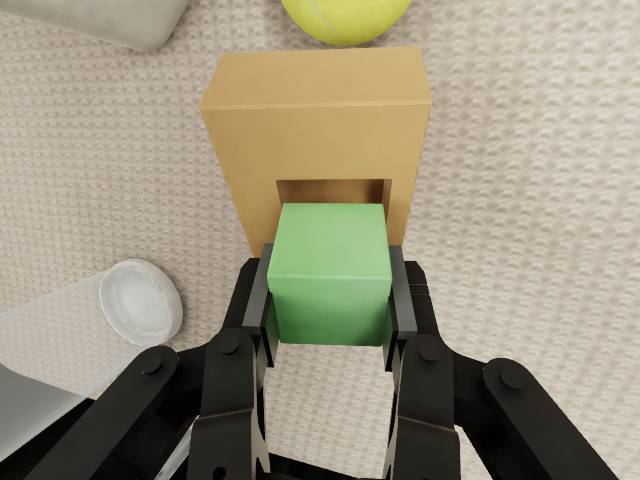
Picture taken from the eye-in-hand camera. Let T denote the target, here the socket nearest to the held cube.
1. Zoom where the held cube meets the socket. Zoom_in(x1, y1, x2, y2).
zoom_in(240, 150, 490, 400)
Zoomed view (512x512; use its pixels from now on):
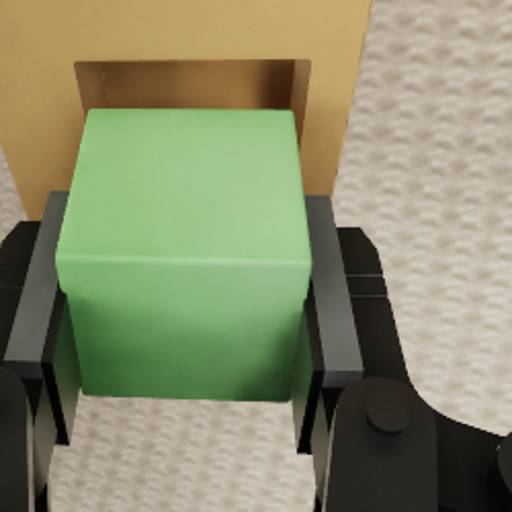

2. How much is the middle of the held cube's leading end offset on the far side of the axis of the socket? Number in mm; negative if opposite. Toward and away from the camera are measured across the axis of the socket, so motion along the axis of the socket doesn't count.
4

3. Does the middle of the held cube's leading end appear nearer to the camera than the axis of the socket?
no

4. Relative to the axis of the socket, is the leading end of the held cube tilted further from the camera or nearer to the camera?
further

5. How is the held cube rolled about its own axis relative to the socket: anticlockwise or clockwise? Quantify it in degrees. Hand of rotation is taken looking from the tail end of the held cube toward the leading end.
clockwise, 1.0 degrees

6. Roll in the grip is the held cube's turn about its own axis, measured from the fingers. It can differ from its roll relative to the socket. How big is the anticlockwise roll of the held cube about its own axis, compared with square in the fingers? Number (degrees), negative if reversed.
0.5

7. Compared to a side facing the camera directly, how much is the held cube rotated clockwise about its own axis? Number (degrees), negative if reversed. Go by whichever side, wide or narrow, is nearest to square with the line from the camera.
-2.4

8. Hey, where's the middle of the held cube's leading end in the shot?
(190, 183)

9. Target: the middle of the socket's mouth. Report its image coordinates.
(194, 139)

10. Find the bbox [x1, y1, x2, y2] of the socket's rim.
[72, 58, 312, 203]

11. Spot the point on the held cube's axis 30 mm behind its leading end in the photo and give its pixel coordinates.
(185, 307)

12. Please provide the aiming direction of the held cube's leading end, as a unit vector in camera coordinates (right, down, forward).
[0.06, -0.67, 0.74]

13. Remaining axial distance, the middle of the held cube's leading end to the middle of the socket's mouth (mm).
8 mm

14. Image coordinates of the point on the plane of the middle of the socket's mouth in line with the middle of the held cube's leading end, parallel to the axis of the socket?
(191, 153)

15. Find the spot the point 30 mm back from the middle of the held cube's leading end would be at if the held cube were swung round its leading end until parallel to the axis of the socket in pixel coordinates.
(185, 325)

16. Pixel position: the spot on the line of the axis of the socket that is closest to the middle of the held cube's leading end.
(193, 169)

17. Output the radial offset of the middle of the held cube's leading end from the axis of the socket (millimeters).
4 mm
